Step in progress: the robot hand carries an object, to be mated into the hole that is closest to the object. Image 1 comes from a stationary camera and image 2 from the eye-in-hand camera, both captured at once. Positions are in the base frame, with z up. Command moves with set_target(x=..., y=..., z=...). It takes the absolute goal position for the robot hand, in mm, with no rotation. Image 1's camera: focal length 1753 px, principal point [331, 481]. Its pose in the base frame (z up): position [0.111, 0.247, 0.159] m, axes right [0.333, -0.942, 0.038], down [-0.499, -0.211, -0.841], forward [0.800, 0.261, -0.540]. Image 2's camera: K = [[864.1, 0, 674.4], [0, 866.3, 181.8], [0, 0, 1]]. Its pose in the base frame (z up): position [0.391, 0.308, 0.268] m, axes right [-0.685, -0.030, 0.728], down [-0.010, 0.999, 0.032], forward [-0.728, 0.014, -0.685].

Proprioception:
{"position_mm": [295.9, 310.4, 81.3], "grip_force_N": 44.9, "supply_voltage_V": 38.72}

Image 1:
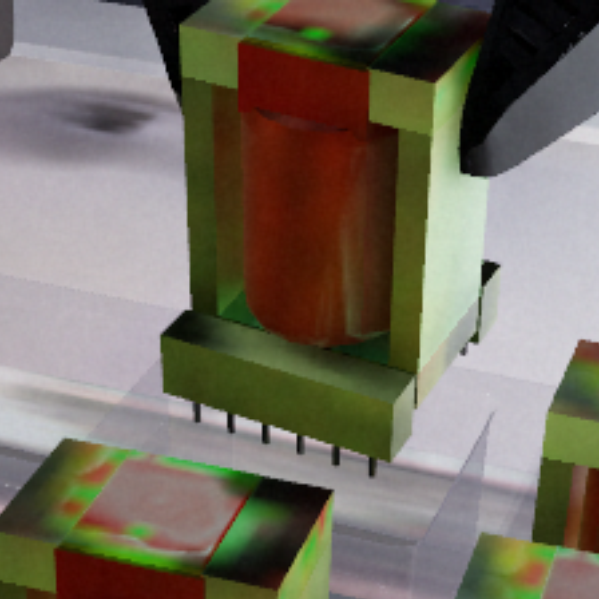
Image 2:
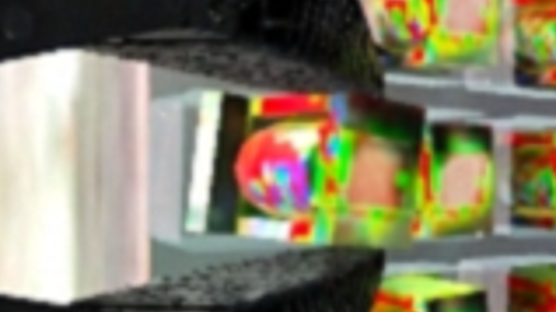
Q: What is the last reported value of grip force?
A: 44.9 N

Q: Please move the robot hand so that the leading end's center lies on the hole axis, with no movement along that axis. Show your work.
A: Now at [295.9, 310.4, 81.3]
Move by [-4.5, 0.6, 0.0]
x: 295.9 - 4.5 = 291.4
y: 310.4 + 0.6 = 311.0
z: 81.3 + 0.0 = 81.3
Final answer: set_target(x=291.4, y=311.0, z=81.3)
